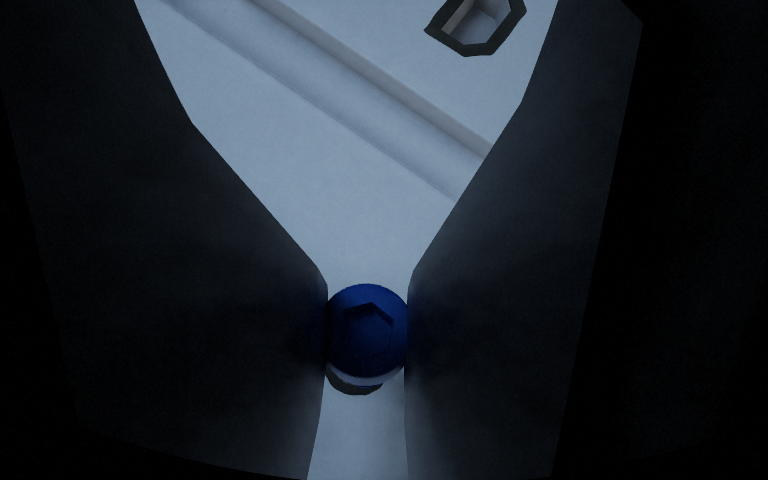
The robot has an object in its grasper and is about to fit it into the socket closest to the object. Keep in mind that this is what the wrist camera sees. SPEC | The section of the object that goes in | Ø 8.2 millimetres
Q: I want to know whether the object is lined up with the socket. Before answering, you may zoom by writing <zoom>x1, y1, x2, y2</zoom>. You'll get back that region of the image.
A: <zoom>280, 250, 460, 430</zoom>
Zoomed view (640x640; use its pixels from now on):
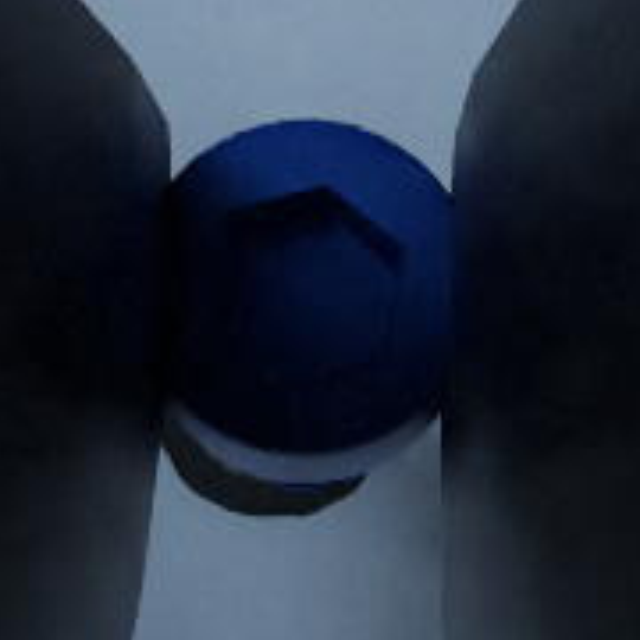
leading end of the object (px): (312, 401)
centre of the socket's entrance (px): (268, 396)
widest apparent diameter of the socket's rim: 168 px
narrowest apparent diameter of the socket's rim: 163 px
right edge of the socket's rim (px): (351, 398)
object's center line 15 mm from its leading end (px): (308, 344)
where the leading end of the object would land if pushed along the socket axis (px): (277, 466)
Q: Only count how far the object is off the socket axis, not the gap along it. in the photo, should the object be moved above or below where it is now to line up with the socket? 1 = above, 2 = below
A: 1
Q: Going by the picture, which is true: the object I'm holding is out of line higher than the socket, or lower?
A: lower
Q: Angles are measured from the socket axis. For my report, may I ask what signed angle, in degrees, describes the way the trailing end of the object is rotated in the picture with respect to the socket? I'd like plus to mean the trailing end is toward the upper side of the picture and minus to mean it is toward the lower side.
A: -1.6°
